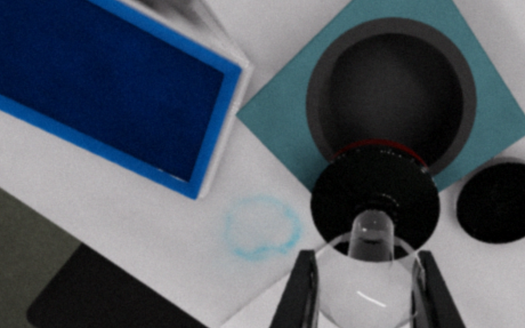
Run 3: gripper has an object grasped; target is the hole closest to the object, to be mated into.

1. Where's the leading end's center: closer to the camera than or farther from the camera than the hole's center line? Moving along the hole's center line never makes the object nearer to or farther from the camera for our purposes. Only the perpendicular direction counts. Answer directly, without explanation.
Farther
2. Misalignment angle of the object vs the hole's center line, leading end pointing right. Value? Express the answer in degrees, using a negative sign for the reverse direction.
+1
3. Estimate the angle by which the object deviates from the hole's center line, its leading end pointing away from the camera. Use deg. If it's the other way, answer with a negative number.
-1
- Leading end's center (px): x=375, y=192
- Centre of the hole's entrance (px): x=389, y=112
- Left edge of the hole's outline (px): x=318, y=111
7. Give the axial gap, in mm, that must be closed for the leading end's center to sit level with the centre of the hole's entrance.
Can't tell exactly from nearly end-on: probably 0 to 7 mm. A look from the side would help.
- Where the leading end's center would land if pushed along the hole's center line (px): x=376, y=189
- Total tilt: 1°
